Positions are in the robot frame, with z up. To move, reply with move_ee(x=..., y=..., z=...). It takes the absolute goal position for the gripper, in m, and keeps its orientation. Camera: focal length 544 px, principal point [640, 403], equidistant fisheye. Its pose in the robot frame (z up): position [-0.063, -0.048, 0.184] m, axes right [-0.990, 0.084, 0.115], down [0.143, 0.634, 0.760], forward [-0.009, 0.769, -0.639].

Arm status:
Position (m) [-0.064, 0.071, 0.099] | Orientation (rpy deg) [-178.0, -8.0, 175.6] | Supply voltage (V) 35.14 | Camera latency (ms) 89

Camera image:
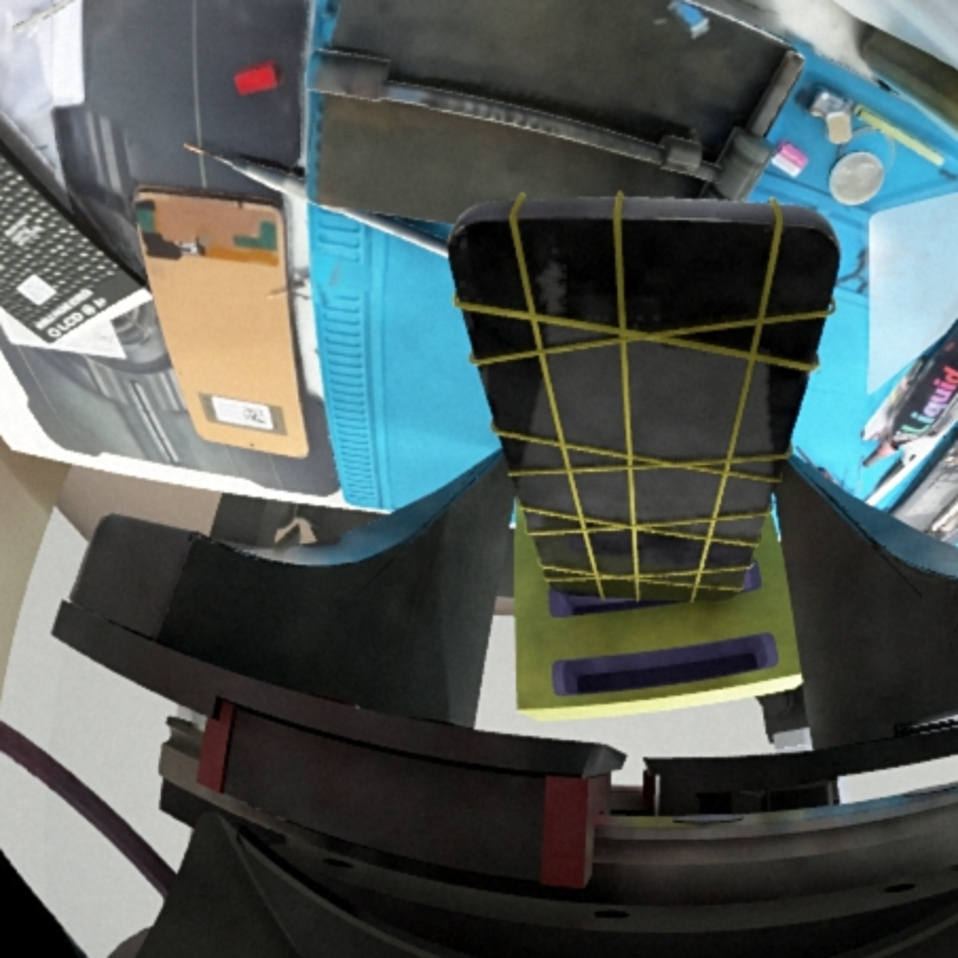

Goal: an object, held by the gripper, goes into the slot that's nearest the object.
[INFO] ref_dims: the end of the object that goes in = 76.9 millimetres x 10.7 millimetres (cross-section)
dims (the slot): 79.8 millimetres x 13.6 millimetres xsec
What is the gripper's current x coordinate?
-0.064
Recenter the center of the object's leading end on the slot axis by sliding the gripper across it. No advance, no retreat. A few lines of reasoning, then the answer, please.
Now at [-0.064, 0.071, 0.099]
Move by [-0.004, 0.000, -0.001]
x: -0.064 - 0.004 = -0.068
y: 0.071 + 0.000 = 0.071
z: 0.099 - 0.001 = 0.098
Answer: move_ee(x=-0.068, y=0.071, z=0.098)
